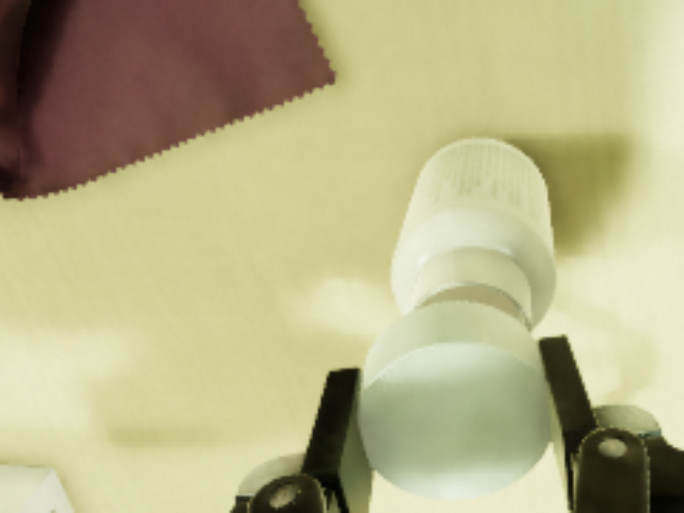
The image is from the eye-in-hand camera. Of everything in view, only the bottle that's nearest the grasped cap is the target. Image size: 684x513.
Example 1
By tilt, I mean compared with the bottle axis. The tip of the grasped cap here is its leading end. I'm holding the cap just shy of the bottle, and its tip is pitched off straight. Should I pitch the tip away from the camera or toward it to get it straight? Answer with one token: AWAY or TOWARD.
TOWARD
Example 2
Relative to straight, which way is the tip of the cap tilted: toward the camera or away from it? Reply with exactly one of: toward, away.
away
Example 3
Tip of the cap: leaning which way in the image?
Left
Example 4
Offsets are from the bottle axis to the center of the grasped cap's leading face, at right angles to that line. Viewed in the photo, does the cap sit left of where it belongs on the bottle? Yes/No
Yes
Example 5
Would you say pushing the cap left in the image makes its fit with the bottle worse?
Yes
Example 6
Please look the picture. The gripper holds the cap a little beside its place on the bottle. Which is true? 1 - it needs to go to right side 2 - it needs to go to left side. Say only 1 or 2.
1
